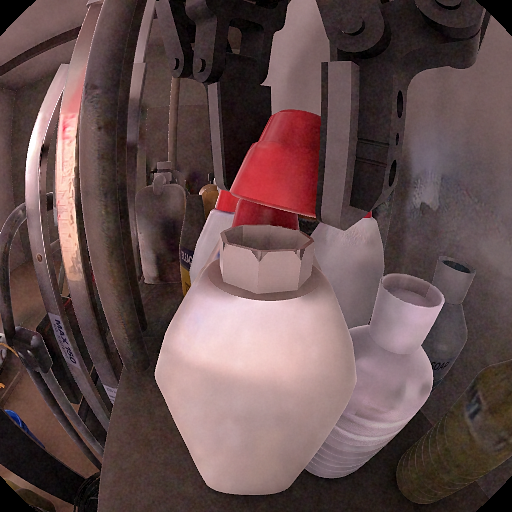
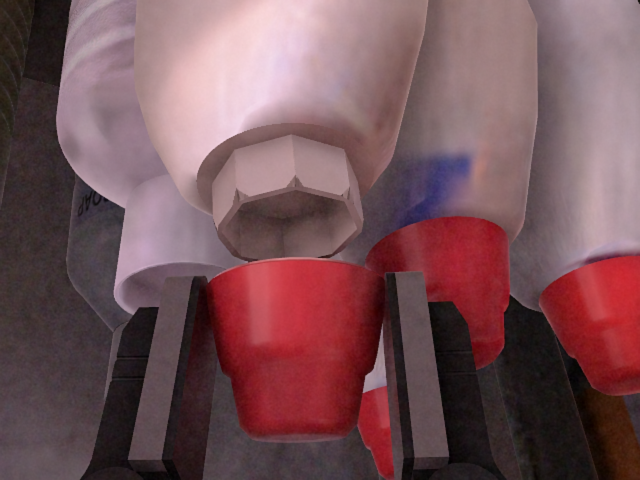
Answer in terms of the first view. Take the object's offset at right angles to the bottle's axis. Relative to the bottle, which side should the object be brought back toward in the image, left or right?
Left
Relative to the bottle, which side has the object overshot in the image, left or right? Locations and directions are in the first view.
Right
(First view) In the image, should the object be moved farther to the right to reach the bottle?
No
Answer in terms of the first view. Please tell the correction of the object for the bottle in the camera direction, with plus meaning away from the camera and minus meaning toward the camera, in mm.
-6 mm
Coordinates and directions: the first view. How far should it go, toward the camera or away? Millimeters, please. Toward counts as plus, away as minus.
+6 mm
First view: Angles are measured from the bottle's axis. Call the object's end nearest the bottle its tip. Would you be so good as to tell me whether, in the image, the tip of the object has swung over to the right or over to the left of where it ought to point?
It has swung 10° over to the left.
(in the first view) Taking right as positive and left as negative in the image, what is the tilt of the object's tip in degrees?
-10°
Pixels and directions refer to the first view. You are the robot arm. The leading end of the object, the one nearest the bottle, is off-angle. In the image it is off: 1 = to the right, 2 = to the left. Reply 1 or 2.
2
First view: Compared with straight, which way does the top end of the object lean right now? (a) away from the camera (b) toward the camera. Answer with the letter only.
a
